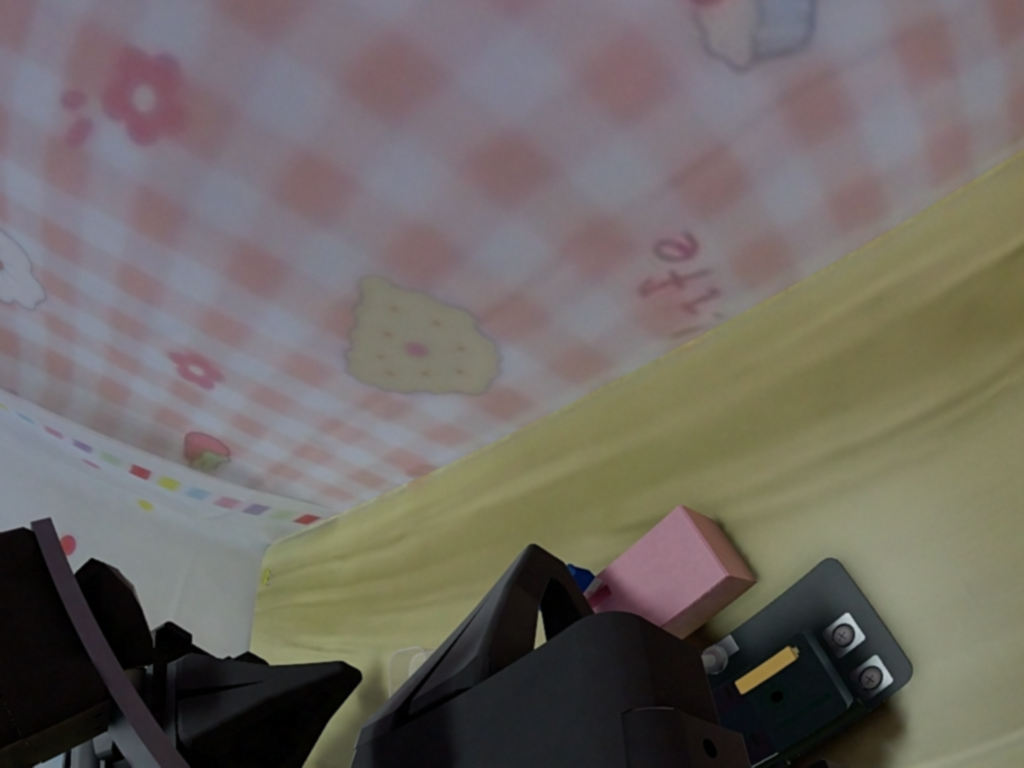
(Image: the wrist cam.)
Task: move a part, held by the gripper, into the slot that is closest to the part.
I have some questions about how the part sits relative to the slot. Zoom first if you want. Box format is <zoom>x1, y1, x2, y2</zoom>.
<zoom>530, 540, 630, 640</zoom>
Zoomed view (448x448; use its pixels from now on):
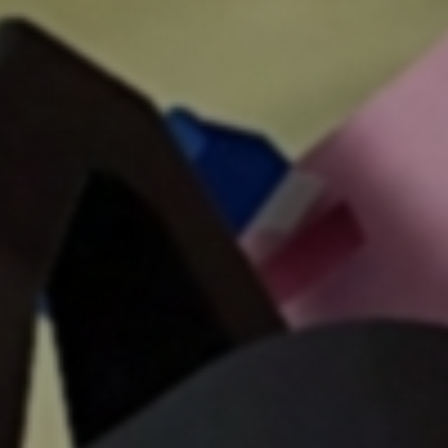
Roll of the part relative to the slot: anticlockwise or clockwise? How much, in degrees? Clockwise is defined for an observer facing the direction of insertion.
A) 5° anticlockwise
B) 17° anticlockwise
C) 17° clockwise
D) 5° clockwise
B
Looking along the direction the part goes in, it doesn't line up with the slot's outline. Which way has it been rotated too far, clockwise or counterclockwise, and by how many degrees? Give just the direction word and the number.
counterclockwise 17
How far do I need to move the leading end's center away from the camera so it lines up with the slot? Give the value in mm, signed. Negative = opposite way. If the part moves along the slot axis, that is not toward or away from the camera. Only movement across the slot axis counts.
0.0
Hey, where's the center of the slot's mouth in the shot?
[266, 288]
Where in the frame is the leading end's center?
[271, 250]
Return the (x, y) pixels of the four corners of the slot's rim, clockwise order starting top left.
[170, 330], [345, 197], [367, 241], [190, 374]
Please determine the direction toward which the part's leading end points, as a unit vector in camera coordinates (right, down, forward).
[0.71, 0.42, 0.56]
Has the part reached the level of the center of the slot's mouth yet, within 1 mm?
Yes
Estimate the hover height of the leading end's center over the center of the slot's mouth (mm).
0.1 mm
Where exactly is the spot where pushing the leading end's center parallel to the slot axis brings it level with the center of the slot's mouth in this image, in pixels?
[272, 251]
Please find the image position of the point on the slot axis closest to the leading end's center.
[265, 288]
